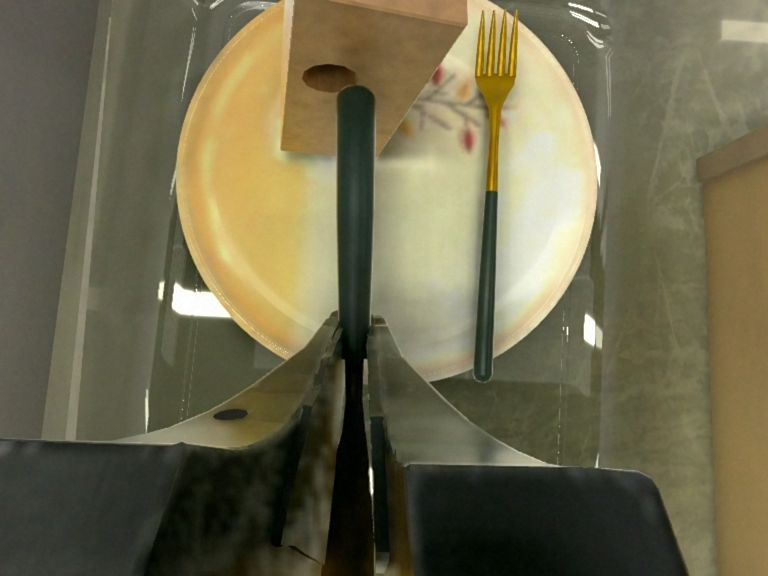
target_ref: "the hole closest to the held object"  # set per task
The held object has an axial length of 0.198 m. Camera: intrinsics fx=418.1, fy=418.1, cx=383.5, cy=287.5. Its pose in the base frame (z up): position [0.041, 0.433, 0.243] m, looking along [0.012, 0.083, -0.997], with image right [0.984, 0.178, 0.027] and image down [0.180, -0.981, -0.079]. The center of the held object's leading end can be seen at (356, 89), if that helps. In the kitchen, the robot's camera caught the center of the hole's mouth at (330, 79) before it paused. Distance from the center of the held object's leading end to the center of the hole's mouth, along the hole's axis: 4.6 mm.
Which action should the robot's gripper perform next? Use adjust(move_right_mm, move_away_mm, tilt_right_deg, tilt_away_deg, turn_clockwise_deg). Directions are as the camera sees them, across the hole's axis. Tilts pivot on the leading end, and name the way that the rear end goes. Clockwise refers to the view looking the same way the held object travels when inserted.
adjust(-8.7, 2.1, 1, 3, 0)
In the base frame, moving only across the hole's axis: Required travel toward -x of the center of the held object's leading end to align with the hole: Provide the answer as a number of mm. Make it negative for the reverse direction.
+8.7
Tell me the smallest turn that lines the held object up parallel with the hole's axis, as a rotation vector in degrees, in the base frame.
[3, 1, 1]
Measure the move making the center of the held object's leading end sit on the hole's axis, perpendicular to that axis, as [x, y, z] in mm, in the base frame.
[-8.7, -1.7, -1.5]
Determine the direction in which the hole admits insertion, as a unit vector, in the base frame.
[-0.19, 0.98, 0.00]
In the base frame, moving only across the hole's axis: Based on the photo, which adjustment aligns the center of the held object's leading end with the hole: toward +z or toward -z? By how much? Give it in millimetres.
-z, 1.5 mm
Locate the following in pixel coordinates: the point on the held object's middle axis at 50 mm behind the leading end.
(354, 233)
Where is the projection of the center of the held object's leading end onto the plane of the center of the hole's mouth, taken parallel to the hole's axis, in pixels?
(356, 76)
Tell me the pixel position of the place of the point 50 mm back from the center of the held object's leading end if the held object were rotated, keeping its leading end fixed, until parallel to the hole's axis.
(357, 235)
